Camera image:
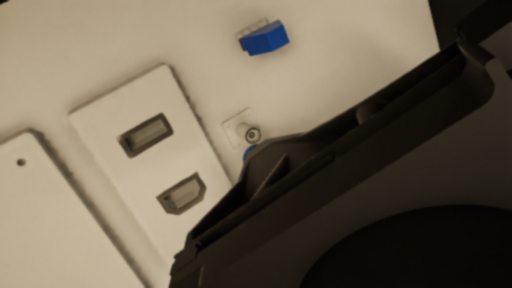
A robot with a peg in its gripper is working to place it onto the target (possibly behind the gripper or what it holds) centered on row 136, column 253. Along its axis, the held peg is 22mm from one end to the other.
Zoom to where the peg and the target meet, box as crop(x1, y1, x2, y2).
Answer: crop(180, 110, 280, 210)
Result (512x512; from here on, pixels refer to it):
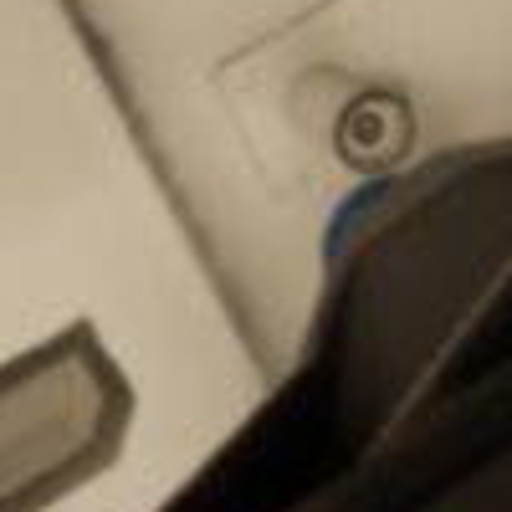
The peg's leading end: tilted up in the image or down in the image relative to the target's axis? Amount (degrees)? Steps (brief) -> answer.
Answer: Leading end at [394, 248]
10 mm back along its center line: [430, 277]
If it were straight, that would be at [438, 278]
The difference has a component of 2.3 px up in the image
At about 10.68 px/mm, that's 2.3 / 10.68 = 0.2 mm
Its back end leans asin(0.2 / 10) = 1° that way, so its leading end points down in the image
Final answer: Down, 1 deg
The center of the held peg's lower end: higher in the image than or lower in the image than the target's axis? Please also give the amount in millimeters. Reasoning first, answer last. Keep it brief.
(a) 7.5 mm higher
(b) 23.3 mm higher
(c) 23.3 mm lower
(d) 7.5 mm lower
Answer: Leading end at [394, 248], target at [376, 133]
Gap along the axis ≈ 13.5 mm
Pushed straight on, it lands at [340, 210]
Its miss has a component of 73.3 px down in the image
Scale that way ≈ 9.77 px/mm
Offset = 73.3 / 9.77 = 7.5 mm
Final answer: d
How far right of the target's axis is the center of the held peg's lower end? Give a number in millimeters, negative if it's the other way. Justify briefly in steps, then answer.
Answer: Leading end at [394, 248], target at [376, 133]
Gap along the axis ≈ 13.5 mm
Pushed straight on, it lands at [340, 210]
Its miss has a component of 36.4 px left
Scale that way ≈ 9.42 px/mm
Offset = 36.4 / 9.42 = 3.9 mm
Final answer: -3.9
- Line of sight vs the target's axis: 27 deg
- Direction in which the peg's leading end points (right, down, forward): [-0.31, -0.23, 0.92]
